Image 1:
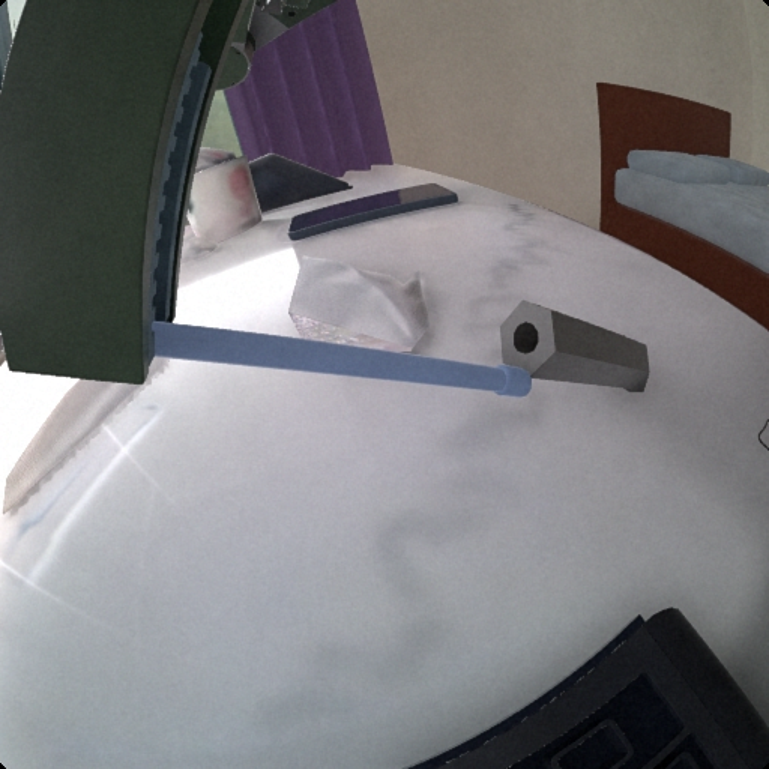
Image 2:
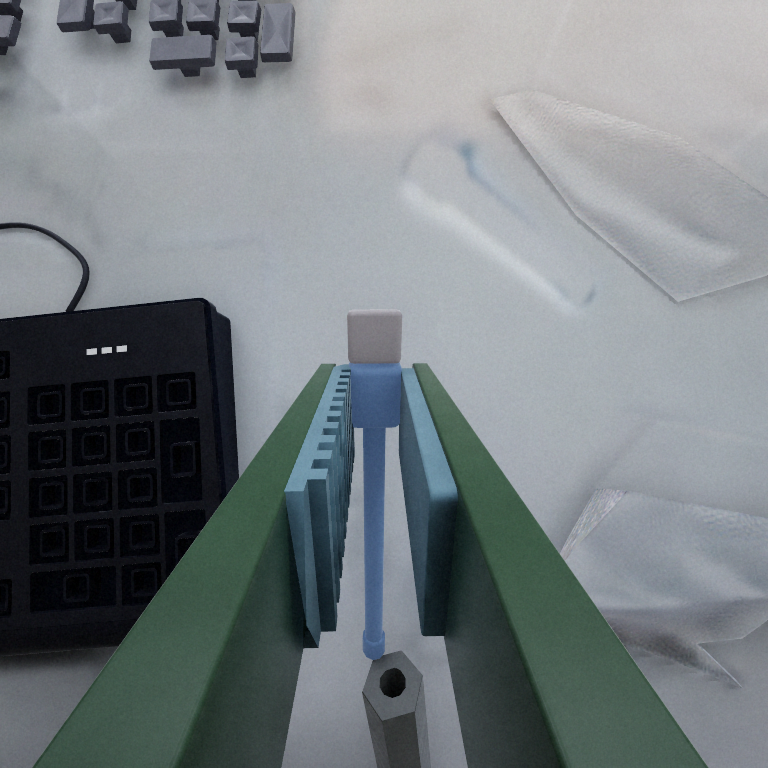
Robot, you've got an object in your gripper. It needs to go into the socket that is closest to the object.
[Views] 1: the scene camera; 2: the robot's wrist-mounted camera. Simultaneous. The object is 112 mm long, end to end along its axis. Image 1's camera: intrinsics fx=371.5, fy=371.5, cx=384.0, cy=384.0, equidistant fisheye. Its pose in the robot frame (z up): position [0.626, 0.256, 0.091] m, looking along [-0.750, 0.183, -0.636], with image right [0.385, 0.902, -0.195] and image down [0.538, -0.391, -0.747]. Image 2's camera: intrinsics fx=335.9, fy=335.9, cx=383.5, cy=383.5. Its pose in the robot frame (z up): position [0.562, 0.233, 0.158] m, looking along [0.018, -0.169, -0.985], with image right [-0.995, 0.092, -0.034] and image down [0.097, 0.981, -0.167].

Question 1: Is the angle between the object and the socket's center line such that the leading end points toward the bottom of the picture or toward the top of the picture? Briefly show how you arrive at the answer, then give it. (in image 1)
Leading end at (522, 383)
50 mm back along its center line: (308, 350)
If it were straight, that would be at (313, 366)
The difference has a component of 13.9 px toward the top of the picture
At about 6.05 px/mm, that's 13.9 / 6.05 = 2.3 mm
Its tail end leans asin(2.3 / 50) = 3° that way, so its leading end points toward the bottom of the picture
=> Down

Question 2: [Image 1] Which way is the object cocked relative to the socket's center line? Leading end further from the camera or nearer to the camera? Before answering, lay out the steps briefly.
If it were straight, the object would be seen about 40° from end-on
It's seen about 44° from end-on
Its tail end leans 44 - 40 = 4° further from the camera, so its leading end points nearer to the camera
=> Nearer

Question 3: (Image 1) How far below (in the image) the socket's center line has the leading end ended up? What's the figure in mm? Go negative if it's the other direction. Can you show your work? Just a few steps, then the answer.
Leading end at (522, 383), socket at (525, 337)
Gap along the axis ≈ 0.9 mm
Pushed straight in, it lands at (525, 383)
Its miss has a component of 45.2 px toward the bottom of the picture
Scale that way ≈ 4.22 px/mm
Offset = 45.2 / 4.22 = 10.7 mm
=> 10.7
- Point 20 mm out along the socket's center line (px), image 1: (463, 325)
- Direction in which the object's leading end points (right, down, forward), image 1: [0.90, 0.11, 0.41]
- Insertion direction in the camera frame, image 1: [0.87, 0.05, 0.48]
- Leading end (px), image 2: (373, 649)
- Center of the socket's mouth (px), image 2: (392, 682)
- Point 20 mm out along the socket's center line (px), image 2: (386, 640)
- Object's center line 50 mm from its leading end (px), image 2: (371, 535)
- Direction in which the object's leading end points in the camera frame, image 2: [0.00, 0.93, 0.37]
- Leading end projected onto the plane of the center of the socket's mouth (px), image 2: (374, 651)
